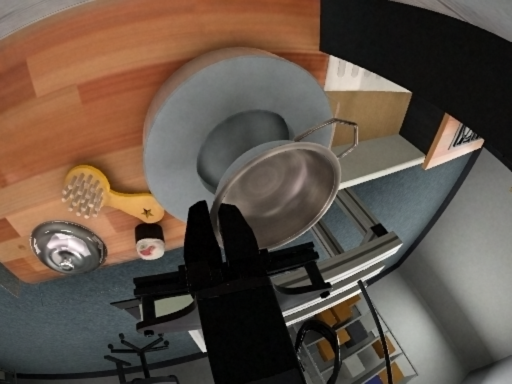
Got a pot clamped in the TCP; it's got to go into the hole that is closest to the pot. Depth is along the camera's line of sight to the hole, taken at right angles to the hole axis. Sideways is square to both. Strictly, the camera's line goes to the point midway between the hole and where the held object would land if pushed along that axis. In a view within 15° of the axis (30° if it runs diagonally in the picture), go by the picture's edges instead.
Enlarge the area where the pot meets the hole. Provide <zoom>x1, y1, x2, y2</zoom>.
<zoom>180, 80, 350, 250</zoom>
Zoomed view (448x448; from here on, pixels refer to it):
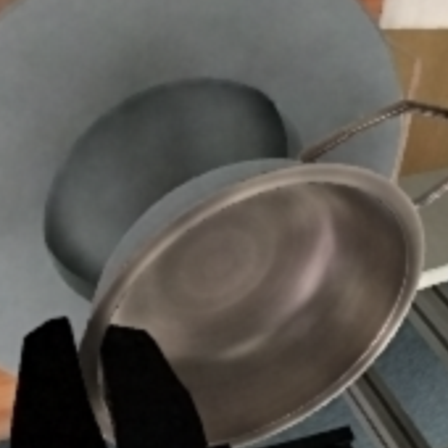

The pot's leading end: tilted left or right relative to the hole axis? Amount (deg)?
left, 1°

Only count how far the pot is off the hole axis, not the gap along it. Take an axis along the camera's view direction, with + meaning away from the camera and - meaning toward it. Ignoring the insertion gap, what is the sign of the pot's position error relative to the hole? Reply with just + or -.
+

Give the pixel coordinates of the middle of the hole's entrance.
[182, 208]

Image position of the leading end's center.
[217, 263]

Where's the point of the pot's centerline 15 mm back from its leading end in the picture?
[241, 298]

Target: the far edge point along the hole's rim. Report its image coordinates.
[232, 285]

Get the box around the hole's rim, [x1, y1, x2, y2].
[44, 78, 304, 313]

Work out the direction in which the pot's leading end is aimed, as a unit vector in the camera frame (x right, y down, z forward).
[-0.39, -0.64, 0.66]

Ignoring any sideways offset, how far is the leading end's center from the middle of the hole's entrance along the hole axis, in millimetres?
13.9 mm

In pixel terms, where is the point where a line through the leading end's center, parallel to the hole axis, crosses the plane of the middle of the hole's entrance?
[198, 233]
